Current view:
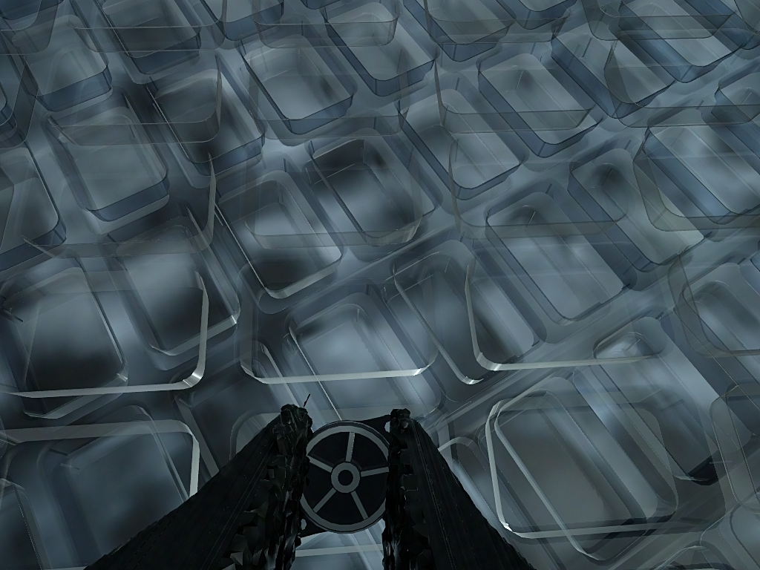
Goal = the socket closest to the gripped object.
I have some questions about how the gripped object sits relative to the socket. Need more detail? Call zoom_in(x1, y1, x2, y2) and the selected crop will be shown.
zoom_in(180, 180, 570, 570)
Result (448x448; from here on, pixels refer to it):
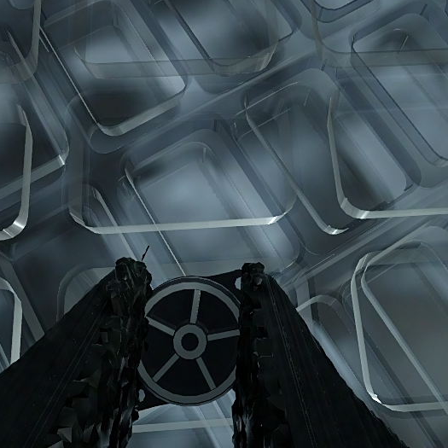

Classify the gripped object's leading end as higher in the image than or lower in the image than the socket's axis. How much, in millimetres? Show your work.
Bottom at [191, 336], socket at [189, 340]
Gap along the axis ≈ 2.7 mm
Pushed straight in, it lands at [191, 338]
Its miss has a component of 2.5 px toward the top of the picture
Scale that way ≈ 6.41 px/mm
Offset = 2.5 / 6.41 = 0.4 mm
Answer: higher, 0.4 mm

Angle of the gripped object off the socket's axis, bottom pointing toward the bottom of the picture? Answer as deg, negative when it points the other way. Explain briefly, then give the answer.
Bottom at [191, 336]
10 mm back along its center line: [189, 344]
If it were straight, that would be at [190, 329]
The difference has a component of 15.4 px toward the bottom of the picture
At about 7.21 px/mm, that's 15.4 / 7.21 = 2.1 mm
Its back end leans asin(2.1 / 10) = 12° that way, so its bottom points toward the top of the picture
Answer: -12

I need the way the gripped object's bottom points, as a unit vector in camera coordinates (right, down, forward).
[-0.03, 0.21, 0.98]
